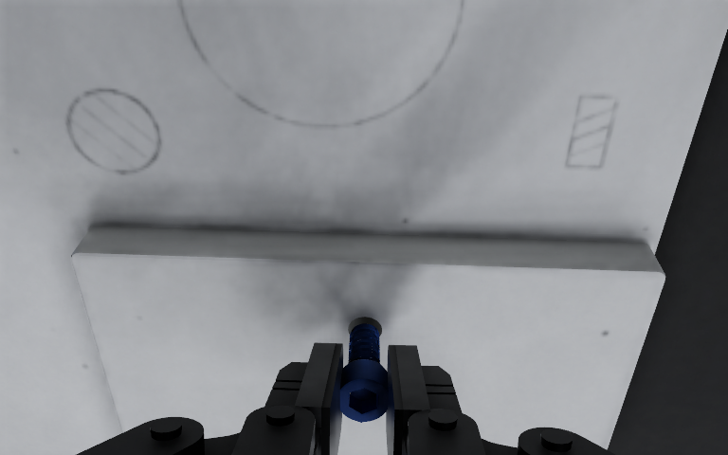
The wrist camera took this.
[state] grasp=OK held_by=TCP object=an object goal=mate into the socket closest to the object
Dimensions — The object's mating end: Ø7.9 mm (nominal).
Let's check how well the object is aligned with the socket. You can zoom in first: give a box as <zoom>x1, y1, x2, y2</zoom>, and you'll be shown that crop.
<zoom>300, 270, 450, 420</zoom>
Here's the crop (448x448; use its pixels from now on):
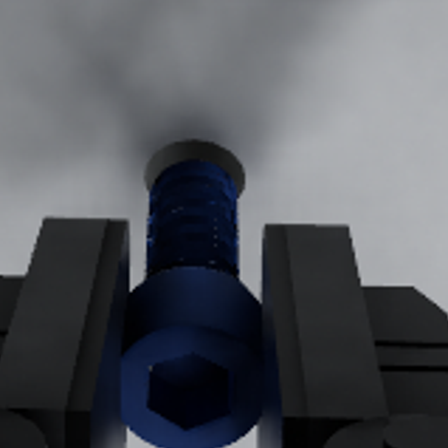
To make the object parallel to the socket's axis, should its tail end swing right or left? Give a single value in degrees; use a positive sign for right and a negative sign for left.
-1
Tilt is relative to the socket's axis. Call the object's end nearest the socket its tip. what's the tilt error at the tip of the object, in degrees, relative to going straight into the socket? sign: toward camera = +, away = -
-11°
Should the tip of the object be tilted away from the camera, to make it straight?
No
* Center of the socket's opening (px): [194, 179]
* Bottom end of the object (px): [193, 194]
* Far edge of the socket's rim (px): [192, 215]
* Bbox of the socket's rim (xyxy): [145, 141, 244, 215]
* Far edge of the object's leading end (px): [191, 232]
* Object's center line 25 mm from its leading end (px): [190, 368]
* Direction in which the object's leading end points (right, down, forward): [0.01, -0.39, 0.92]
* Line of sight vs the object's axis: 32°
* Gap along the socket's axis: 1.9 mm
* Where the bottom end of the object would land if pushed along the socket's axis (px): [194, 179]
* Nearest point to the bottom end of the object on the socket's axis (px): [193, 193]
